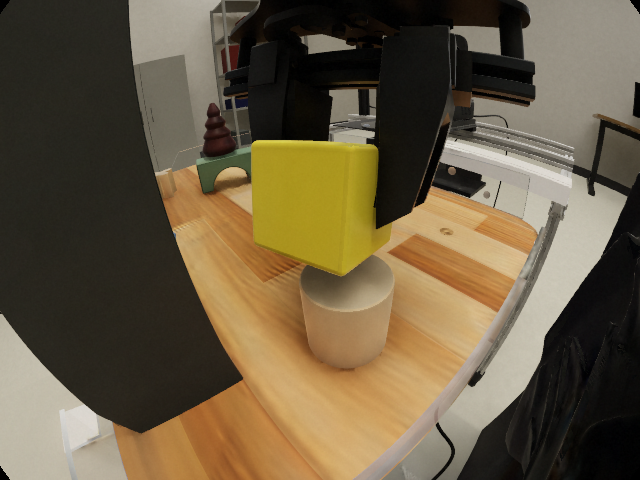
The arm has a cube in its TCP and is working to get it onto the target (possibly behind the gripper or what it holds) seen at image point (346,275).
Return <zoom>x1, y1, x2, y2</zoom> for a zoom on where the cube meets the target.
<zoom>200, 70, 490, 360</zoom>
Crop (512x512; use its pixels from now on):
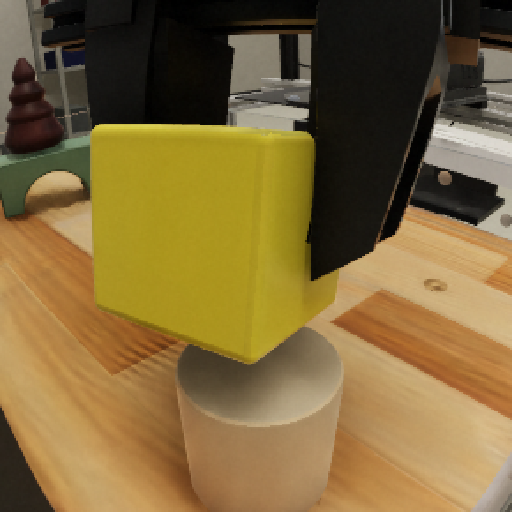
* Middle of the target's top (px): [259, 362]
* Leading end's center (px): [221, 307]
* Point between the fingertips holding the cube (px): [249, 246]
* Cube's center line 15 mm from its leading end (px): [225, 216]
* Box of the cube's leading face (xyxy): [91, 269, 337, 370]
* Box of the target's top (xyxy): [174, 315, 344, 424]
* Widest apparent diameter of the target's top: 170 px
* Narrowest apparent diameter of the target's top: 109 px
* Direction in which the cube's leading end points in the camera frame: [-0.04, 0.93, 0.36]
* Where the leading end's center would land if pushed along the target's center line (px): [224, 353]

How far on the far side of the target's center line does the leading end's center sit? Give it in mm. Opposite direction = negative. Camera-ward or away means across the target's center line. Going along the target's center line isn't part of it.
3

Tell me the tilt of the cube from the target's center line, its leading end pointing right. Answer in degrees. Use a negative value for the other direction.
-6.0

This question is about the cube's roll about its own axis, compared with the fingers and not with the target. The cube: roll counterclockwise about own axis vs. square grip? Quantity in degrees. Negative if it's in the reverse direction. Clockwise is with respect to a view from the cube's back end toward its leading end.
-4.9

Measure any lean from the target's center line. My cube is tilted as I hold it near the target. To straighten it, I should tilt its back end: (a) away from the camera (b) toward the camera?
b

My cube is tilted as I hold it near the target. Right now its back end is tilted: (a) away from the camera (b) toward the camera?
a
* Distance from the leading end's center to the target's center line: 7 mm
